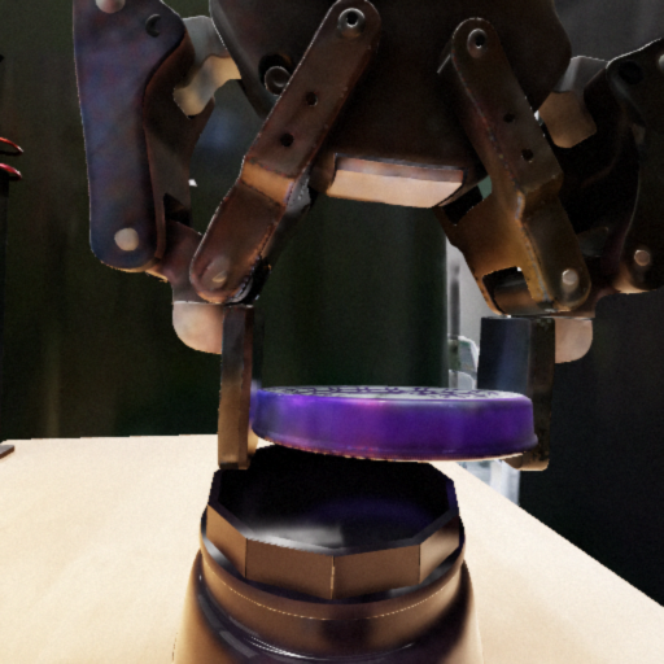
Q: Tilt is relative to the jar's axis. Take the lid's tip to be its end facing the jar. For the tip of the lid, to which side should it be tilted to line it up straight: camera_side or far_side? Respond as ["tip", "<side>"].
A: ["tip", "far_side"]

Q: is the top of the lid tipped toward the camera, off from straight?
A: no

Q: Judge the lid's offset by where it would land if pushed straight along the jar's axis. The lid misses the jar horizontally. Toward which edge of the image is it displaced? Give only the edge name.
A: right

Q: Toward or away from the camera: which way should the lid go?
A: Toward the camera

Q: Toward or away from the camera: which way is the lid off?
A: Away from the camera
